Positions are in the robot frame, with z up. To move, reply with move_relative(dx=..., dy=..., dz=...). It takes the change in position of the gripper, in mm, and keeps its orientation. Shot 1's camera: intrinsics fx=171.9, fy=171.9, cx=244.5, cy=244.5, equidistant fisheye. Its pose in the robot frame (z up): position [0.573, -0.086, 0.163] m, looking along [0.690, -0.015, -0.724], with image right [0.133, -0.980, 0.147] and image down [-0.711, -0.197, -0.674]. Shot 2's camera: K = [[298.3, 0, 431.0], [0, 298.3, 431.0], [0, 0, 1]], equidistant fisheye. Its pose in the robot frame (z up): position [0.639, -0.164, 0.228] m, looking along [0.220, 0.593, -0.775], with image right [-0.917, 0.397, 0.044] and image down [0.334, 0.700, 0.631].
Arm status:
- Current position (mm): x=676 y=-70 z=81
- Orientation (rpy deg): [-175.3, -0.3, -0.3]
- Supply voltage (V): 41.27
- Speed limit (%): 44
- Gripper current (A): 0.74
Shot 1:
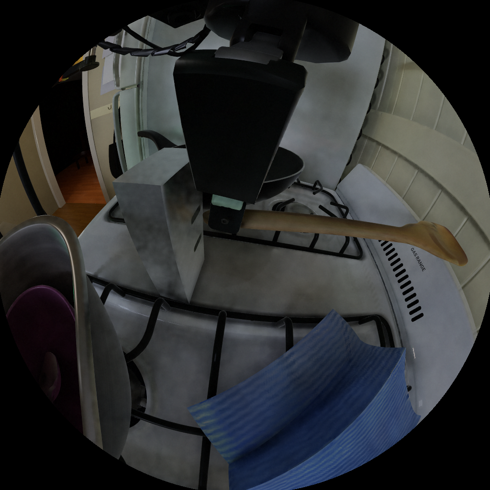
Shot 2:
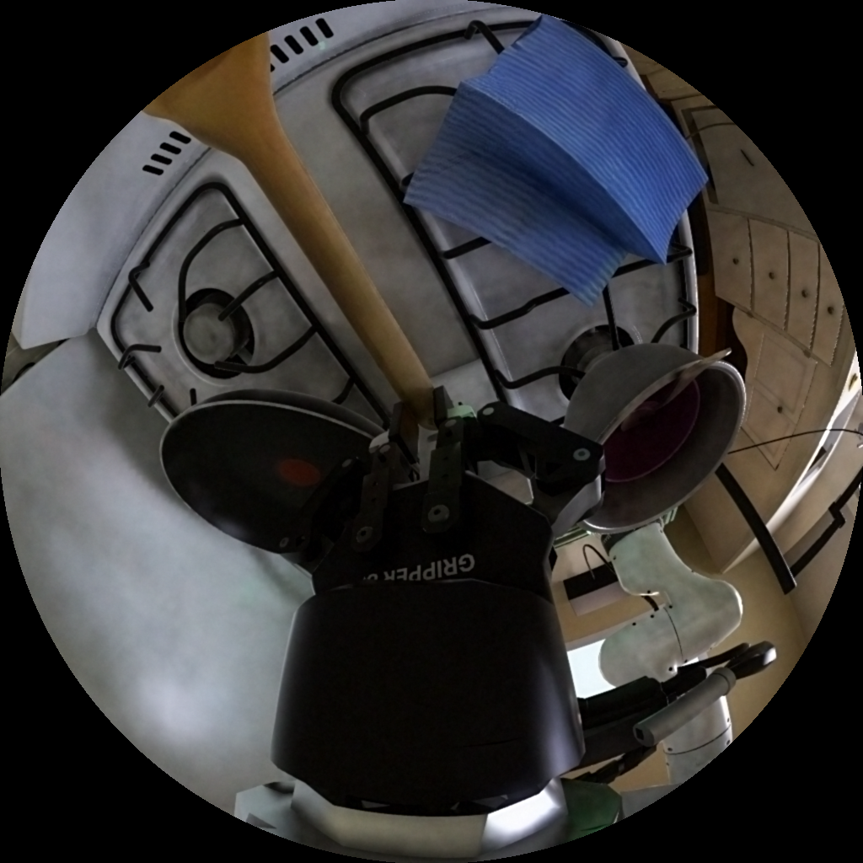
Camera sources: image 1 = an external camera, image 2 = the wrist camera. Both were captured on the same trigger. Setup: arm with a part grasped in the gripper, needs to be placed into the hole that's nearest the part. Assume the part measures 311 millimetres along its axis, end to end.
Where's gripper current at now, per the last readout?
0.74 A

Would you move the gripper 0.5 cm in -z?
move_relative(dx=0, dy=0, dz=-5)
